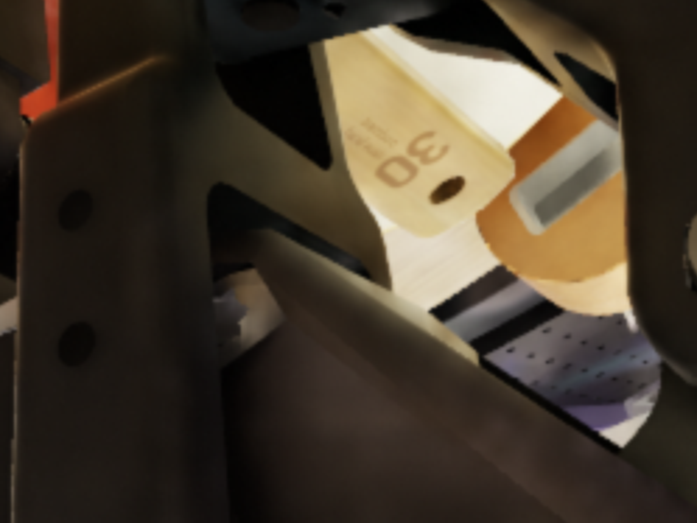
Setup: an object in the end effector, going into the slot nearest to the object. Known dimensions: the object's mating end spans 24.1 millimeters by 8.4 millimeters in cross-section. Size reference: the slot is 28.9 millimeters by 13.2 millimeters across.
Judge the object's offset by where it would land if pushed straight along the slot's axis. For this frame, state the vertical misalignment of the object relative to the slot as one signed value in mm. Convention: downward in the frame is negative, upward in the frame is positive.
-12.5 mm
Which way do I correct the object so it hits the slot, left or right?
right
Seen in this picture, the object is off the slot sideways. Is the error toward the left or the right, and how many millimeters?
Toward the left, 16.1 mm
